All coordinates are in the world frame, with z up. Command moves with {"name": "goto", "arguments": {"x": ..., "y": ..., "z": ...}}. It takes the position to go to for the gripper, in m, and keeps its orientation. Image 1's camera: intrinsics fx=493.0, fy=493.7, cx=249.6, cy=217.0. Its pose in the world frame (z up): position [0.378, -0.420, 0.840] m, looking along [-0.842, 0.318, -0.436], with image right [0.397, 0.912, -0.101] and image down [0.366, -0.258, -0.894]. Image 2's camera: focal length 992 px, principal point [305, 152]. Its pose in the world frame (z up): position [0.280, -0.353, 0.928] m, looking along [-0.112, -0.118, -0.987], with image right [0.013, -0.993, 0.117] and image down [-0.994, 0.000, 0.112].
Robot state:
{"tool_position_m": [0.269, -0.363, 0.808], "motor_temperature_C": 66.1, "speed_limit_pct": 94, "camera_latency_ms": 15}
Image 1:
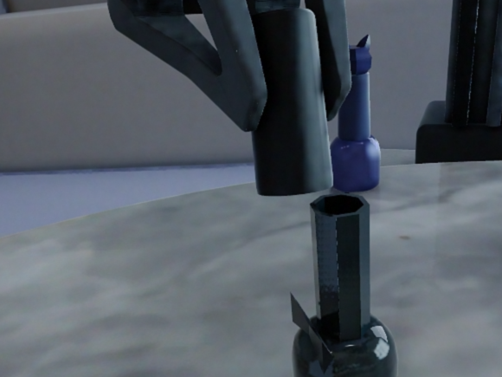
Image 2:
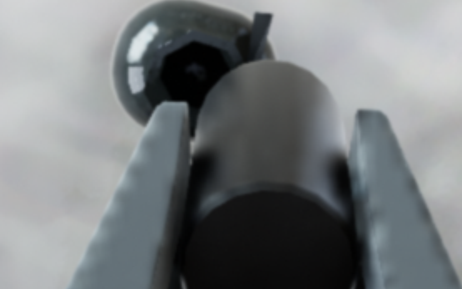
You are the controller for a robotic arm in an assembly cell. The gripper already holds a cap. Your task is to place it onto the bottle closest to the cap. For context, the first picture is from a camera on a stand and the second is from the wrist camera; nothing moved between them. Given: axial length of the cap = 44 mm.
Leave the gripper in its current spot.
{"name": "goto", "arguments": {"x": 0.269, "y": -0.363, "z": 0.808}}

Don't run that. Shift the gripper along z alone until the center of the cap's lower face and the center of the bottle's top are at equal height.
{"name": "goto", "arguments": {"x": 0.269, "y": -0.363, "z": 0.803}}
